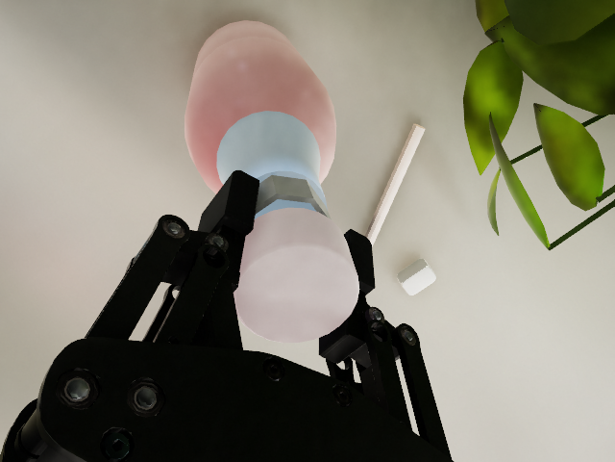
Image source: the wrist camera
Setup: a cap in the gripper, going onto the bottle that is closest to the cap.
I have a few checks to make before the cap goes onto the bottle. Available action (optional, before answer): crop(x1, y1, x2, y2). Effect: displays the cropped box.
crop(160, 120, 380, 340)
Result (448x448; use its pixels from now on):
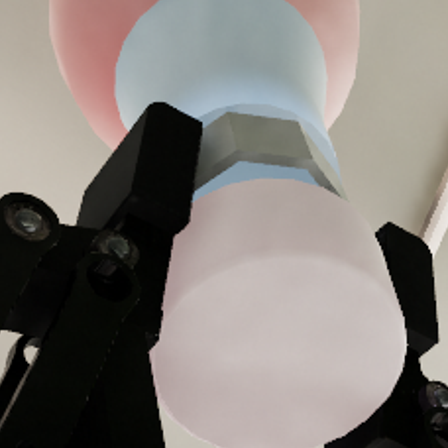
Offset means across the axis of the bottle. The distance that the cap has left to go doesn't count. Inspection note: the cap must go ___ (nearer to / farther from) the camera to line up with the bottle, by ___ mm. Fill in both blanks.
Nearer to, 5.2 mm
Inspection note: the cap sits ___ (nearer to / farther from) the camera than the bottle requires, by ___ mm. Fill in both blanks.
Farther from, 5.2 mm
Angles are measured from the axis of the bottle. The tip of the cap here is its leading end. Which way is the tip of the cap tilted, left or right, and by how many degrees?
Right, 2 degrees
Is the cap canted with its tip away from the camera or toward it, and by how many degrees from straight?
Tip toward the camera, 4°
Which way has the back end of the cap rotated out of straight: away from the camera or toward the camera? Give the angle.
Away from the camera, 4°
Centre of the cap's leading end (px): (266, 282)
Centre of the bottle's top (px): (258, 238)
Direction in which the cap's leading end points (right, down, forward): [-0.12, -0.52, 0.85]
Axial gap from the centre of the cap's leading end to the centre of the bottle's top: 2.1 mm
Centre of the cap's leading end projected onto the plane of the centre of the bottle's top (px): (264, 274)
